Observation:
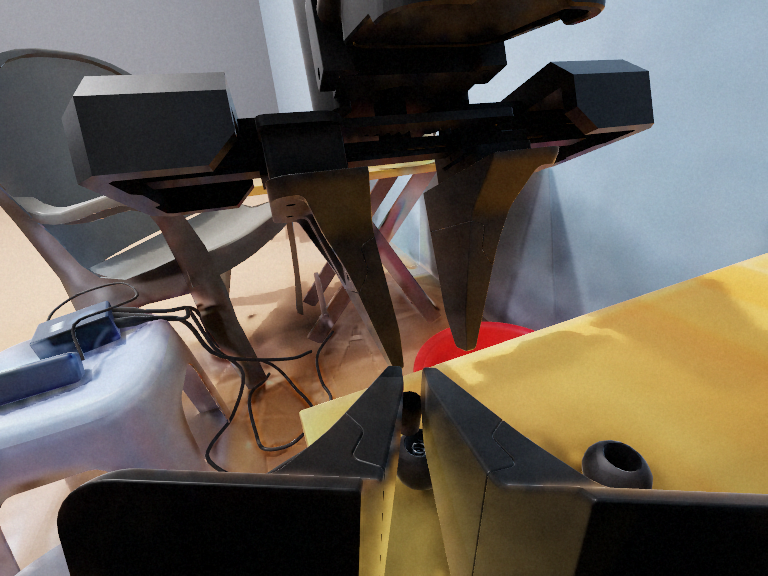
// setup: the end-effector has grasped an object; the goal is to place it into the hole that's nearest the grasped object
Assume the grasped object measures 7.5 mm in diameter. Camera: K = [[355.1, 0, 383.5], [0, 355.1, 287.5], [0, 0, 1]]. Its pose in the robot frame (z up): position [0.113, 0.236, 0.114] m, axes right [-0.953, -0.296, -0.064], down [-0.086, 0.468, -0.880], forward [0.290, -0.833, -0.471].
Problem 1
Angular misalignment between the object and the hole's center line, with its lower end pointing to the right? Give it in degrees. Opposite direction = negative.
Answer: -6
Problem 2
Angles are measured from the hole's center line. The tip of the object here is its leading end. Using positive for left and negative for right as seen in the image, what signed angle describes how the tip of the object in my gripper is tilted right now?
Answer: 6°
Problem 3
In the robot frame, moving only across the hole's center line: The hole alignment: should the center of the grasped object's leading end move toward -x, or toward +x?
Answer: -x
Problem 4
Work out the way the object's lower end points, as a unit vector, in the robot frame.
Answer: [0.12, -0.06, -0.99]
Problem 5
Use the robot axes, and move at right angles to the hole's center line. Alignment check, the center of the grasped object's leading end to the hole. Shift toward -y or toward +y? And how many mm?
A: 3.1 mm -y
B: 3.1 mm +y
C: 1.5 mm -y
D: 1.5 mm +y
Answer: B
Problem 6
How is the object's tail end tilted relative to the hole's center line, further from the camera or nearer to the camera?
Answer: Nearer
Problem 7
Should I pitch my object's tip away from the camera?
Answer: No.
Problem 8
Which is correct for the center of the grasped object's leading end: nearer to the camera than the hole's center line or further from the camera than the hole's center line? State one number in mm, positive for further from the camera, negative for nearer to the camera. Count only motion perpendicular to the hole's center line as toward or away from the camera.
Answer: 4.2
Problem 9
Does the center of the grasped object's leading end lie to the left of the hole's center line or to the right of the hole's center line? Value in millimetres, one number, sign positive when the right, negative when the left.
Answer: -3.6
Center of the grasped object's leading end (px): (407, 426)
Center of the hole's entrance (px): (419, 443)
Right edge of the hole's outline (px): (434, 443)
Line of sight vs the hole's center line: 38 degrees
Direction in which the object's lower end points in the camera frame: [-0.03, 0.83, 0.55]
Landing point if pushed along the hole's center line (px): (407, 432)
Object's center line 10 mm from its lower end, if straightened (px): (406, 403)
